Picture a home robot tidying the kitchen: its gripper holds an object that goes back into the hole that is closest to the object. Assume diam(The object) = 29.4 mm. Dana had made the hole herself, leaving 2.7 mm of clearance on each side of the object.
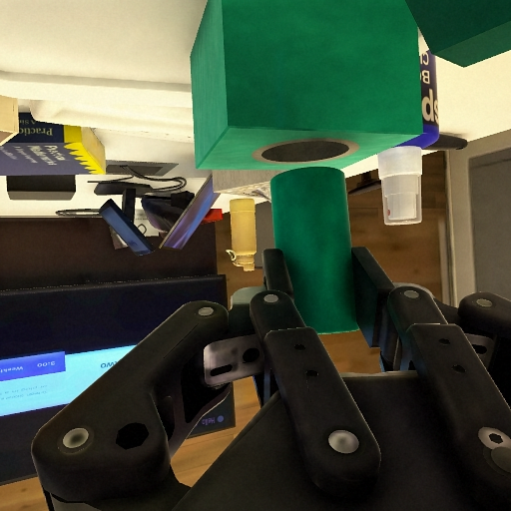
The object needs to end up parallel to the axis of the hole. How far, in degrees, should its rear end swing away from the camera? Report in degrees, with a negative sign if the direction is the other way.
7
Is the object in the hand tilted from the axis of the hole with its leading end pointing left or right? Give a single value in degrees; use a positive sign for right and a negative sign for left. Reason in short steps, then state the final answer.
Leading end at (306,178)
50 mm back along its center line: (317,305)
If it were straight, that would be at (313,305)
The difference has a component of 4.3 px right
At about 2.61 px/mm, that's 4.3 / 2.61 = 1.6 mm
Its rear end leans asin(1.6 / 50) = 2° that way, so its leading end points left
Answer: -2
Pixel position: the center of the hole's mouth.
(304,152)
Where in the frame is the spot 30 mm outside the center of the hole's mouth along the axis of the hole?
(308,227)
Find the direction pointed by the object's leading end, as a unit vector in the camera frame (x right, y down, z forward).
[-0.07, -0.99, 0.12]
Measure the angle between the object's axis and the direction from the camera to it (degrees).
74°
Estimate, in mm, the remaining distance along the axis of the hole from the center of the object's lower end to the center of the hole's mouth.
10.8 mm
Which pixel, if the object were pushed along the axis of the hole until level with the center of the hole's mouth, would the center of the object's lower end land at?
(305,150)
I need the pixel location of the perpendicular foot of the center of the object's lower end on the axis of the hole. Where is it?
(306,179)
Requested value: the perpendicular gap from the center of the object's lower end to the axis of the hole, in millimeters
3.2 mm
